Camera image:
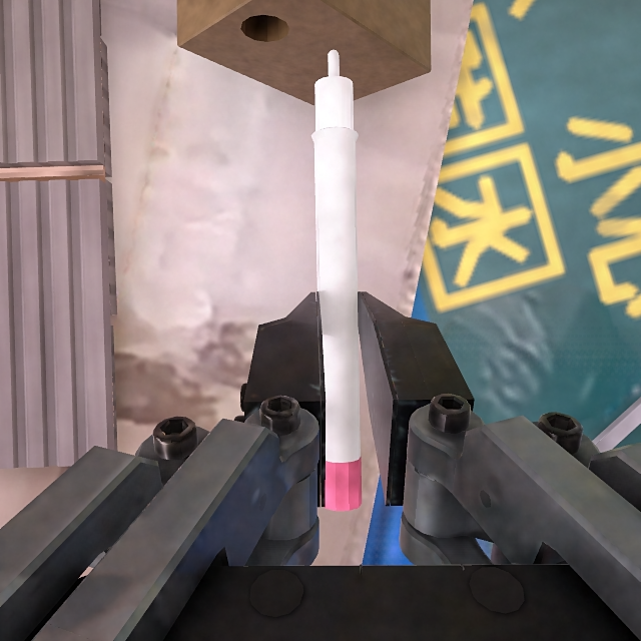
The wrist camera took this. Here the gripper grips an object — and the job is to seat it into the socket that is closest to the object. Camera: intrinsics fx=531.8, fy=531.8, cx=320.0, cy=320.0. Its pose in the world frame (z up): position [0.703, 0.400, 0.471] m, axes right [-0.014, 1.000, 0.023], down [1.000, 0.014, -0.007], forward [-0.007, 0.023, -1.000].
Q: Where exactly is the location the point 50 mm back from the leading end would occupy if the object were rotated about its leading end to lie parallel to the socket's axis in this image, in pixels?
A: (335, 250)
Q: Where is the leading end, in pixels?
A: (333, 50)
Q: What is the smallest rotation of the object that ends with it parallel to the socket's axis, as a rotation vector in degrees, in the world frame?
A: [0, -2, -1]
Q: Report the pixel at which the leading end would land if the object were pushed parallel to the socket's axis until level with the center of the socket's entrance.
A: (332, 19)
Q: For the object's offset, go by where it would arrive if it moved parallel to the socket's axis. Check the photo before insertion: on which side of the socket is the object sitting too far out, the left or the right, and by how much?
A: The right, 17 mm
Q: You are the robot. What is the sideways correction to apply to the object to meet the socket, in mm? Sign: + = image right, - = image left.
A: -17 mm
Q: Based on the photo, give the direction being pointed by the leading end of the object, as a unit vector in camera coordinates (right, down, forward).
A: [-0.02, -1.00, -0.02]
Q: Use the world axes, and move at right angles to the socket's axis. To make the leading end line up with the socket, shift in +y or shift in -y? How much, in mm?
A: -y, 17 mm
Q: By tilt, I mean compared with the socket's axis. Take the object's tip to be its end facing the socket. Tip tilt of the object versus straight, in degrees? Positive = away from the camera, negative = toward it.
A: -2°
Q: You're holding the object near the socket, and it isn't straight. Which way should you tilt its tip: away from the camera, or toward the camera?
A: away
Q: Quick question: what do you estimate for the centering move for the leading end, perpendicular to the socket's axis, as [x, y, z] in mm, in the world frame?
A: [0.4, -17.2, -4.2]
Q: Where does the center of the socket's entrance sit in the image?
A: (265, 28)
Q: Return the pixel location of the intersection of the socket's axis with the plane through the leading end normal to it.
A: (265, 58)
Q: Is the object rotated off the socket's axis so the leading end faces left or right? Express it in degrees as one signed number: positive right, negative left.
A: -1
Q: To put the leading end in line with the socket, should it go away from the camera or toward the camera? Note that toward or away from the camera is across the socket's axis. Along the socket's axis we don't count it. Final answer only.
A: Away
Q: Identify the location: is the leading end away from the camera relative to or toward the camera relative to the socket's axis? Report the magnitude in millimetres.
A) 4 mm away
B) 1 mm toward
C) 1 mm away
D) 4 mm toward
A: D
